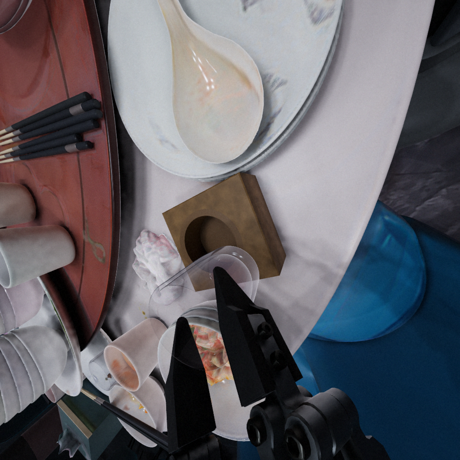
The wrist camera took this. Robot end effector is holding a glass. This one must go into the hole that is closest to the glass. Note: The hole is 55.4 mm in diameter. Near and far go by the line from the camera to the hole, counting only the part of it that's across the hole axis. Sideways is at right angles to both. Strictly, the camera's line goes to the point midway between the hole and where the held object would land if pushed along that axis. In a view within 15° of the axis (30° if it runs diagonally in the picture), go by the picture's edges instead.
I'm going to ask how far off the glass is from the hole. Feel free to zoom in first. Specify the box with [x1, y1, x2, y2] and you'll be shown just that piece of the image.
[140, 190, 330, 380]
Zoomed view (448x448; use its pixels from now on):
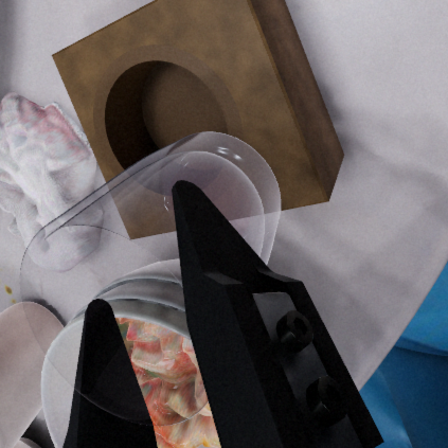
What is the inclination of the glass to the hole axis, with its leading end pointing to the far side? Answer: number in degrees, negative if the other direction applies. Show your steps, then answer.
Leading end at [218, 191]
50 mm back along its center line: [150, 274]
If it were straight, that would be at [146, 272]
The difference has a component of 1.7 px to the near side
At about 2.64 px/mm, that's 1.7 / 2.64 = 0.6 mm
Its rear end leans asin(0.6 / 50) = 1° that way, so its leading end points to the far side
=> 1
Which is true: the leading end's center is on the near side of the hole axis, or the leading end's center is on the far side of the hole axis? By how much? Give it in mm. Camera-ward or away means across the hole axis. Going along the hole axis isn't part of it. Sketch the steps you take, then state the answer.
Leading end at [218, 191], hole at [162, 130]
Gap along the axis ≈ 0.7 mm
Pushed straight in, it lands at [219, 191]
Its miss has a component of 7.0 px to the near side
Scale that way ≈ 2.14 px/mm
Offset = 7.0 / 2.14 = 3.3 mm
=> near side, 3.3 mm
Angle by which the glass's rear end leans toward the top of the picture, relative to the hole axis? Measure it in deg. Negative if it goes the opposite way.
-1
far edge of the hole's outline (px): [122, 167]
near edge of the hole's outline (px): [209, 88]
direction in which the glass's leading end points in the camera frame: [0.38, -0.23, 0.89]
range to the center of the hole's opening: 16.2 cm
